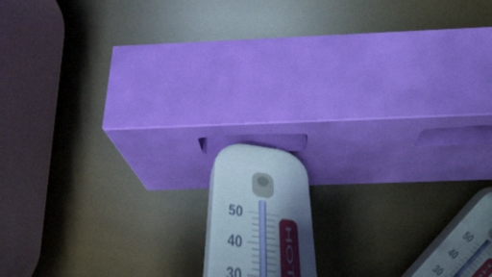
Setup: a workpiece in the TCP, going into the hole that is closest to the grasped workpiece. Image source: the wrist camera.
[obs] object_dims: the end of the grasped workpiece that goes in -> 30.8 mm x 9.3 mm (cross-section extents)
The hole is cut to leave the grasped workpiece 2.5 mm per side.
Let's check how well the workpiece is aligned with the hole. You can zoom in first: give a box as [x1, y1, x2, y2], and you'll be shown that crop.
[150, 37, 390, 277]
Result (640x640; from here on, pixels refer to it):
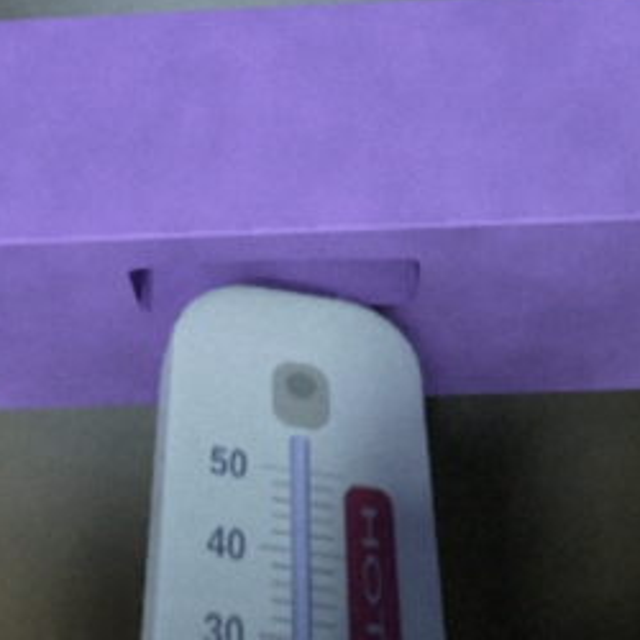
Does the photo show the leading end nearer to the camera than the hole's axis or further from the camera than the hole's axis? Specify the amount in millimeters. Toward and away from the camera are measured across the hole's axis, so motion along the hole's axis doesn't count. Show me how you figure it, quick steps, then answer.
Leading end at (290, 311), hole at (275, 284)
Gap along the axis ≈ 2.9 mm
Pushed straight in, it lands at (290, 290)
Its miss has a component of 5.6 px further from the camera
Scale that way ≈ 3.39 px/mm
Offset = 5.6 / 3.39 = 1.7 mm
Final answer: Further, 1.7 mm
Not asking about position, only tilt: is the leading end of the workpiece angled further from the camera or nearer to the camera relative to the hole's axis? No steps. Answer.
Further
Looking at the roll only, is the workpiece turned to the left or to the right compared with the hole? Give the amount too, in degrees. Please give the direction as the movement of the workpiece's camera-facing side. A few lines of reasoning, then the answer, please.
Across its leading end, its midline runs from (208, 298) to (371, 323)
Matched to the hole, that would run from (207, 314) to (374, 307)
So it's rolled about 17° to the right
Final answer: Right, 17°
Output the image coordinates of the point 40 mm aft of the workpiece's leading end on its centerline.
(293, 602)
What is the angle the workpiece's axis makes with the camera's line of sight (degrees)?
50°
